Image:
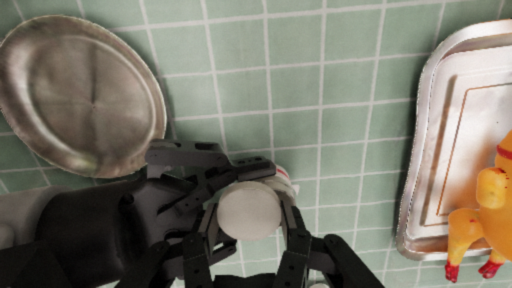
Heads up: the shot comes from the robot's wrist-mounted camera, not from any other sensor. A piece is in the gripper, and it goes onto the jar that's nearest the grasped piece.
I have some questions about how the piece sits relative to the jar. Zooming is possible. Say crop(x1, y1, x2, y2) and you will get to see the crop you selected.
crop(160, 118, 330, 288)
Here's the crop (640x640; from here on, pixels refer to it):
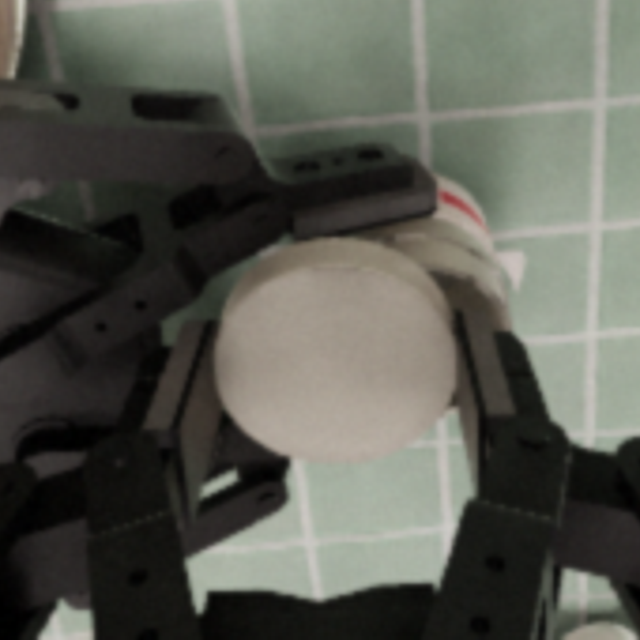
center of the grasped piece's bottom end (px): (337, 337)
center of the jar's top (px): (415, 346)
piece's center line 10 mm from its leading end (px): (336, 367)
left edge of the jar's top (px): (316, 352)
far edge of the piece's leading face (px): (344, 428)
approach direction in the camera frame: [-0.02, -0.38, 0.92]
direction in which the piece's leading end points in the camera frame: [-0.01, -0.36, 0.93]
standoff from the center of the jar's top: 1.8 mm
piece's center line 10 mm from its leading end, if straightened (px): (336, 368)
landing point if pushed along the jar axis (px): (337, 332)
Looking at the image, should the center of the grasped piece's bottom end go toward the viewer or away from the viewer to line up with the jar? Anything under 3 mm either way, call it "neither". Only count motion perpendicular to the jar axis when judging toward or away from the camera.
away
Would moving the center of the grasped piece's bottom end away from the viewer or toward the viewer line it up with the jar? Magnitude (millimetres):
away, 5.3 mm
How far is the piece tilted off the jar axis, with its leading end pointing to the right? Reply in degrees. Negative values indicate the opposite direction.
1
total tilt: 2°
